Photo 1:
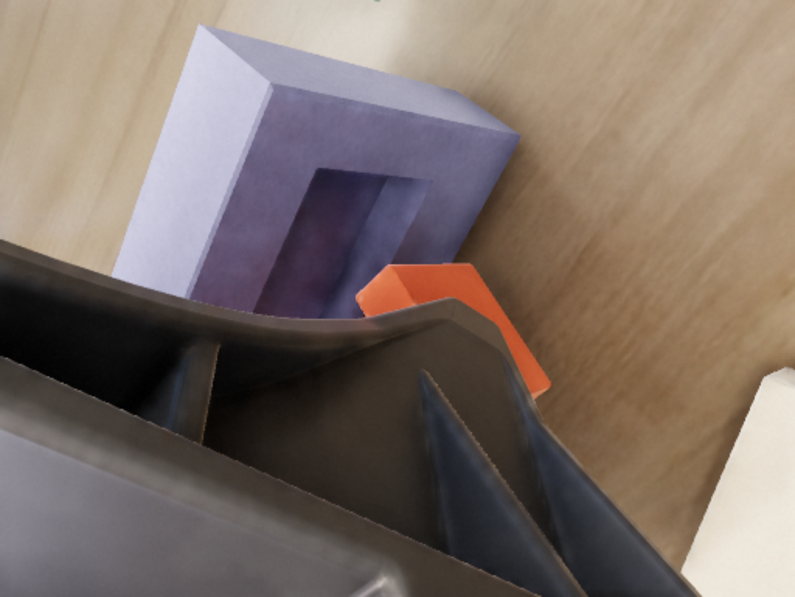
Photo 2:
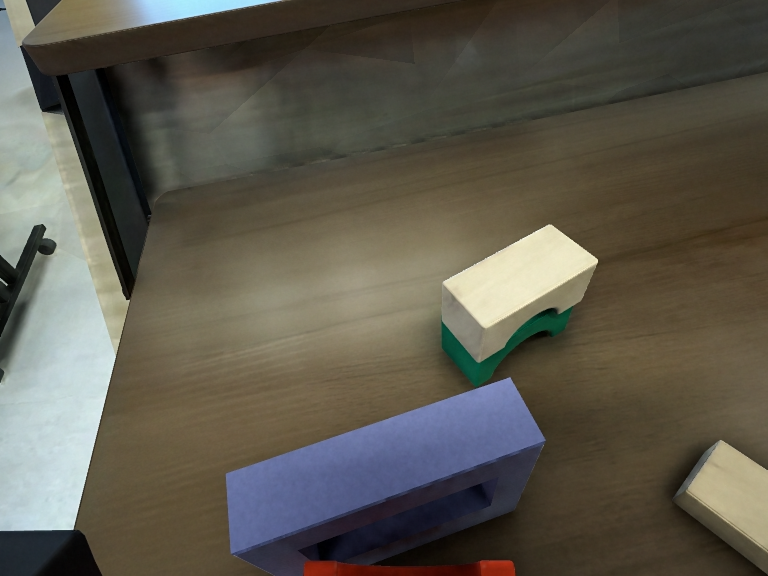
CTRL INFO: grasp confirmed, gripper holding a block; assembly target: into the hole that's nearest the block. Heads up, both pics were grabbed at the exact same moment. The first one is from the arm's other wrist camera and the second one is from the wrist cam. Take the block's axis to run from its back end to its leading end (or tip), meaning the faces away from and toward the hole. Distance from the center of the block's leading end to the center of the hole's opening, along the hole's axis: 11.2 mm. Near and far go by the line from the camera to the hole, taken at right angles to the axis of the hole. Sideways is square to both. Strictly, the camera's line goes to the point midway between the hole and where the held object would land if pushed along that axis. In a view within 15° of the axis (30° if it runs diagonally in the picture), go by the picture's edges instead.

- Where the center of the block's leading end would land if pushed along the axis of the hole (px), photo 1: [302, 318]

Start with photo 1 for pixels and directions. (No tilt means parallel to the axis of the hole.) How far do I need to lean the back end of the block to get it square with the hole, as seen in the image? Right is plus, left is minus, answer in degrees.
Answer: 13°
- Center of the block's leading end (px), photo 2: [407, 564]

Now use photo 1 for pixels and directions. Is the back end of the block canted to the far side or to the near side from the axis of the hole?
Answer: Far side

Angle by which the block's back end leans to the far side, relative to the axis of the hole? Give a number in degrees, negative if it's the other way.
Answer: +13
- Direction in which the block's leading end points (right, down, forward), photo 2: [0.01, -0.80, 0.60]
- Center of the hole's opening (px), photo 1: [315, 307]
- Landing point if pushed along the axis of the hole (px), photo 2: [396, 526]

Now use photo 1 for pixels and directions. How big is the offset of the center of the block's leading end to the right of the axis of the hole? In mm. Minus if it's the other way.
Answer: -3.5

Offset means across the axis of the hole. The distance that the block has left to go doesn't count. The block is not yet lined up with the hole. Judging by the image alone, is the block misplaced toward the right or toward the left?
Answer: Toward the left

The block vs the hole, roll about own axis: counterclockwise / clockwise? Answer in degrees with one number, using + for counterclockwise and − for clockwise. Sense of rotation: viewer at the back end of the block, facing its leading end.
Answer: -4
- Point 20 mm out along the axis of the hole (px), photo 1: [374, 368]
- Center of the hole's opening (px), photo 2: [404, 525]
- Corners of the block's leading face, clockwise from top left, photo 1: [200, 440], [388, 261], [471, 261], [294, 417]
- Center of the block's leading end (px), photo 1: [333, 352]
